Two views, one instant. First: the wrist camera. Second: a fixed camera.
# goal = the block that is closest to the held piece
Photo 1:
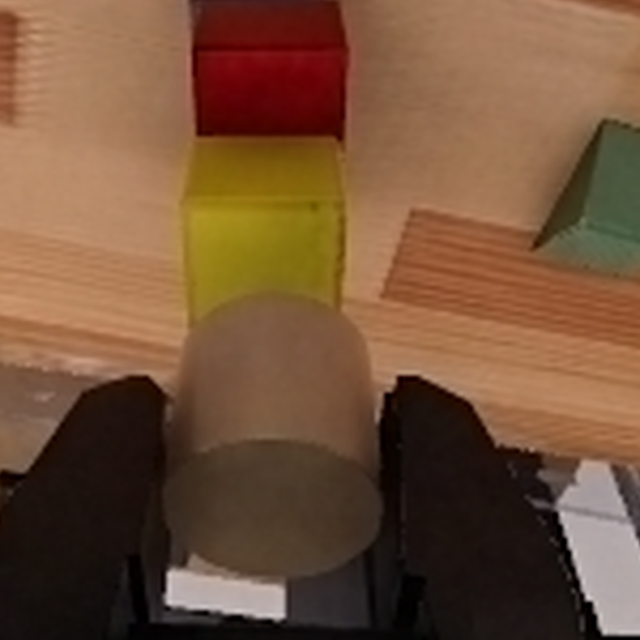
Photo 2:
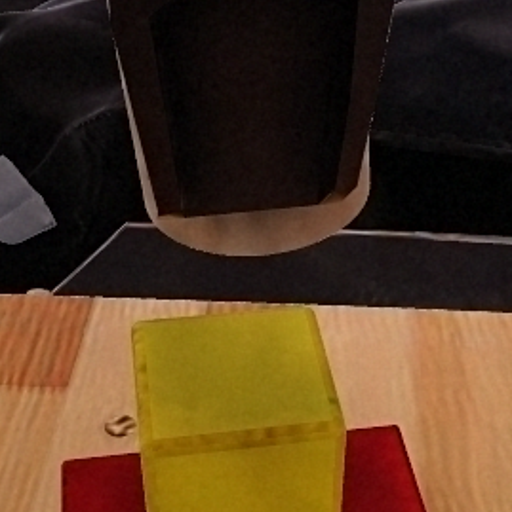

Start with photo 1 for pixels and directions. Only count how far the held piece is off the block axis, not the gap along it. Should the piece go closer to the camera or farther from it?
Farther
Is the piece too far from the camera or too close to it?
Too close to the camera, by 4 mm.
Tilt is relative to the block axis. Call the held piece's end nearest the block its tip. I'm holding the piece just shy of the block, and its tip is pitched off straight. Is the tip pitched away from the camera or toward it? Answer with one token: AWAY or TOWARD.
TOWARD
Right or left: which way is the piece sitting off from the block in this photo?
right
